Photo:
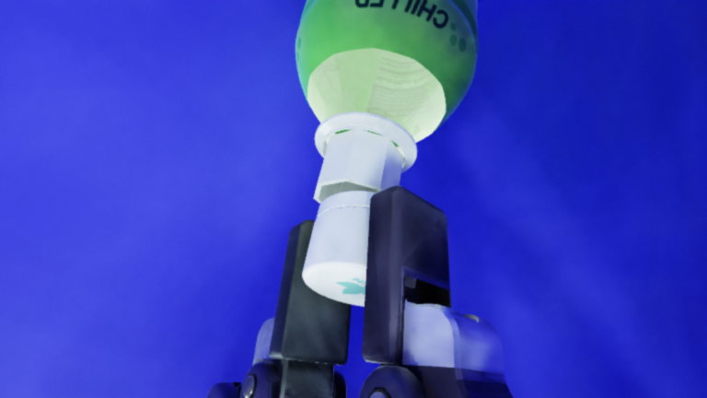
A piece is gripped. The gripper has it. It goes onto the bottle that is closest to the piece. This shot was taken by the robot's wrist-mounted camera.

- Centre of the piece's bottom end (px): [369, 220]
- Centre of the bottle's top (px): [353, 201]
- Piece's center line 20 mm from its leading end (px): [358, 286]
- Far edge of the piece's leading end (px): [364, 242]
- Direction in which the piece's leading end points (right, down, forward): [0.17, -0.82, 0.54]
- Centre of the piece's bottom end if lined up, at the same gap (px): [350, 214]
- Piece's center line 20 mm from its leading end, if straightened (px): [357, 288]
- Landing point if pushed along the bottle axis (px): [372, 207]
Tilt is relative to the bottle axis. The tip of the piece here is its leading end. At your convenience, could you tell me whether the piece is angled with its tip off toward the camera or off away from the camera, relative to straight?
Away
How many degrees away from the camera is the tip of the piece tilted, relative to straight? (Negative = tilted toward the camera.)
5°
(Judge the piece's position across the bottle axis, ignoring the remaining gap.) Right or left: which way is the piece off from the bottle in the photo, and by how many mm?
Right, 6 mm
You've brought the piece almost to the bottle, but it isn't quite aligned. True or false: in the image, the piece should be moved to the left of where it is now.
True
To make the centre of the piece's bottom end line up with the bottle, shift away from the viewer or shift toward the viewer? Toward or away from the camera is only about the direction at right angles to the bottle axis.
Toward
